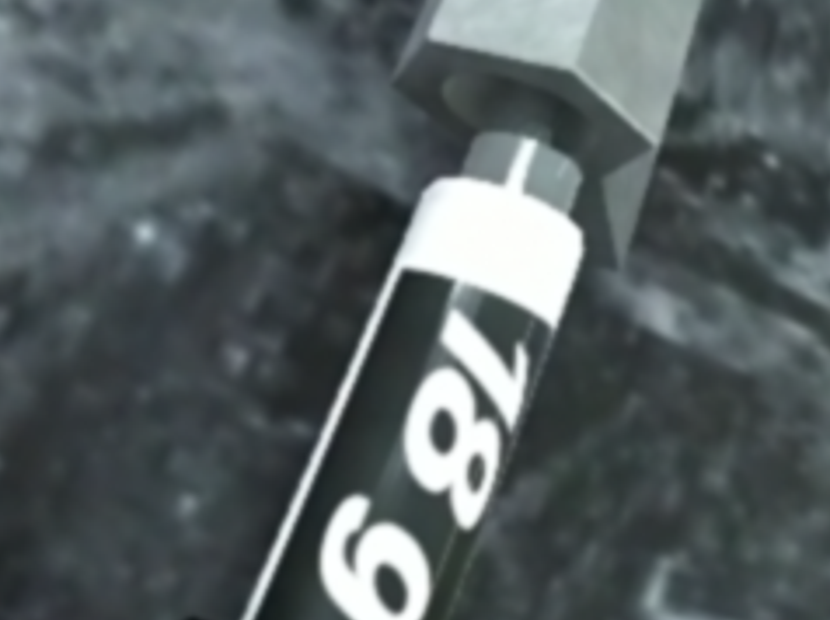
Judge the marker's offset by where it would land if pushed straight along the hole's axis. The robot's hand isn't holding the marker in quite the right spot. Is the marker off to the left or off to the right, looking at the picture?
It's off to the right.

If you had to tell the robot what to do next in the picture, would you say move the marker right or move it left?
I'd say move it left.

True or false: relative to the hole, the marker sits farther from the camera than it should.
False
